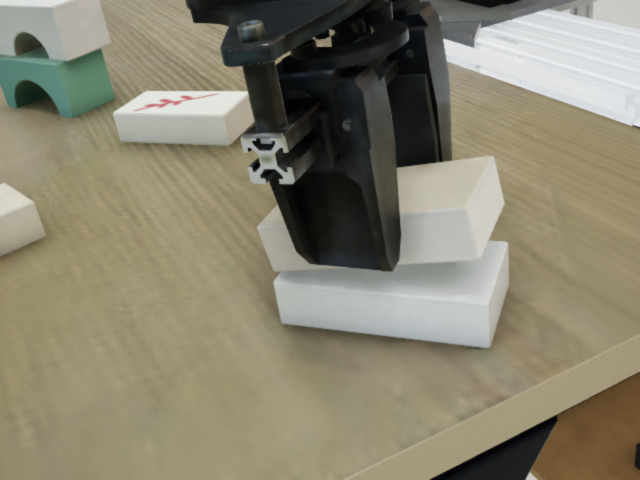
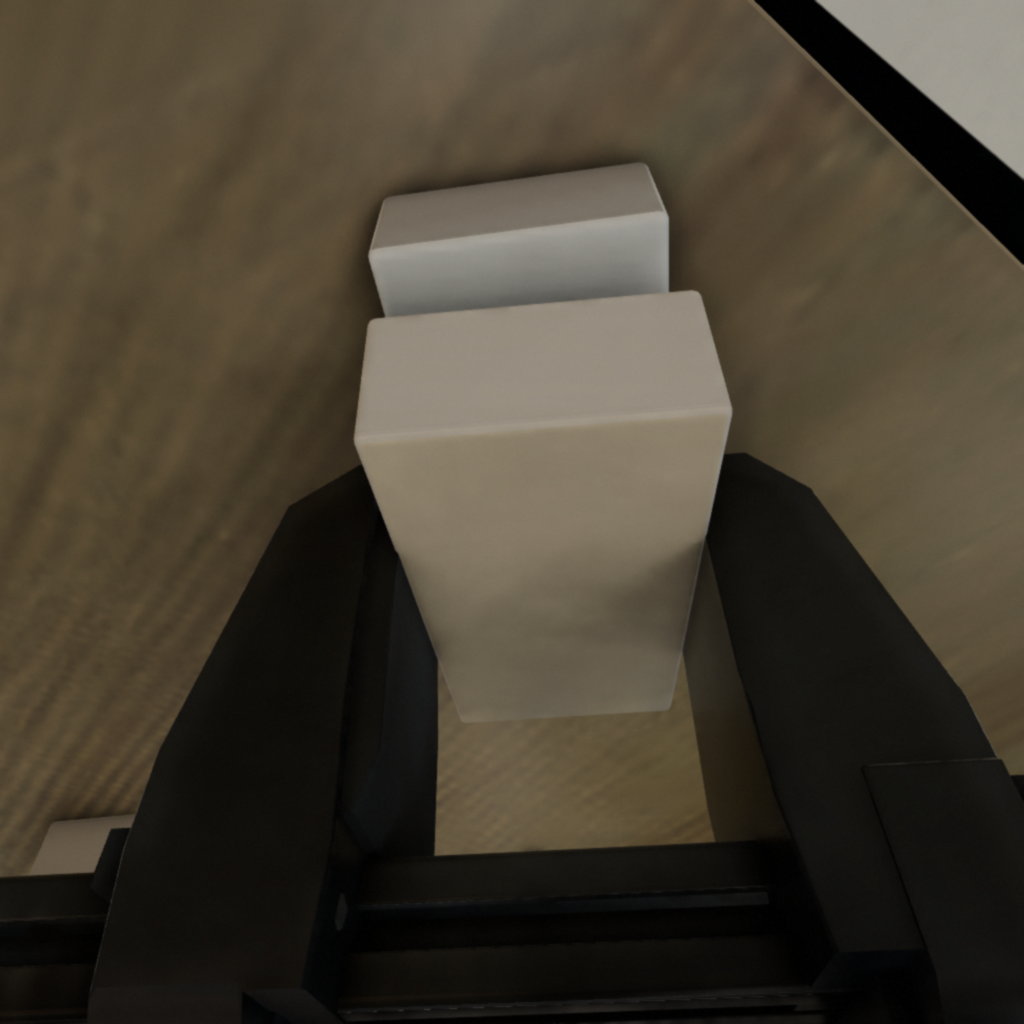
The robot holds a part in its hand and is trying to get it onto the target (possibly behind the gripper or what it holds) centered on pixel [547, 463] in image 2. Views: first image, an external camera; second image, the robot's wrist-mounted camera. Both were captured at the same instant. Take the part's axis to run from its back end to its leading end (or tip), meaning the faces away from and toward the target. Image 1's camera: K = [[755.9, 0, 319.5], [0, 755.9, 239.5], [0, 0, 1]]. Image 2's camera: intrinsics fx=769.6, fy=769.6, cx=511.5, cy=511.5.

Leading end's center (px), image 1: (387, 239)
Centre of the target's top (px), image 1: (390, 261)
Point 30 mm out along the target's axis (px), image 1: (380, 163)
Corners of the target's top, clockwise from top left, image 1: (311, 227), (509, 240), (490, 303), (271, 282)
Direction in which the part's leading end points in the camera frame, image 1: [0.30, 0.86, 0.41]
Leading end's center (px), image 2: (548, 504)
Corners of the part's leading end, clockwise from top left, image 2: (366, 315), (701, 285), (656, 616), (460, 630)
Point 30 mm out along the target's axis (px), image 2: (562, 661)
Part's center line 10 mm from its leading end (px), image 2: (553, 576)
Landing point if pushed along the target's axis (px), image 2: (545, 467)
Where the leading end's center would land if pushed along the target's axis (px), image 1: (389, 260)

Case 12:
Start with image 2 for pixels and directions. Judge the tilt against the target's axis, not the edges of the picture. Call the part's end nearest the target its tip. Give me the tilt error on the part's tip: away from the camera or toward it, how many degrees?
Toward the camera, 11°

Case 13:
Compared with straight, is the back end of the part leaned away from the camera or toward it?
Away from the camera

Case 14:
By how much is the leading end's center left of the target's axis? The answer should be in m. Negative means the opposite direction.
0.0003

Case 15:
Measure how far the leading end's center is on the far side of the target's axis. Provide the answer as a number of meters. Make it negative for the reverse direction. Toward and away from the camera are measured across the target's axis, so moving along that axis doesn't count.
0.0005

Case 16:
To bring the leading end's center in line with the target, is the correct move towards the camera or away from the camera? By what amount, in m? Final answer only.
Towards, 0.0005 m

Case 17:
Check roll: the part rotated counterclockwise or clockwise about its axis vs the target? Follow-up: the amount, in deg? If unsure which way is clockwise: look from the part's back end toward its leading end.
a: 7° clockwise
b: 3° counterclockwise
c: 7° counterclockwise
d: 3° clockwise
d

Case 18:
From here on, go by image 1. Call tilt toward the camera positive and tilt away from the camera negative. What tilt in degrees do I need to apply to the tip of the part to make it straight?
-4°

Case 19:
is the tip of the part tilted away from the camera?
no

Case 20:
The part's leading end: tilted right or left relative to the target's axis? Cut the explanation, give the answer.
Right
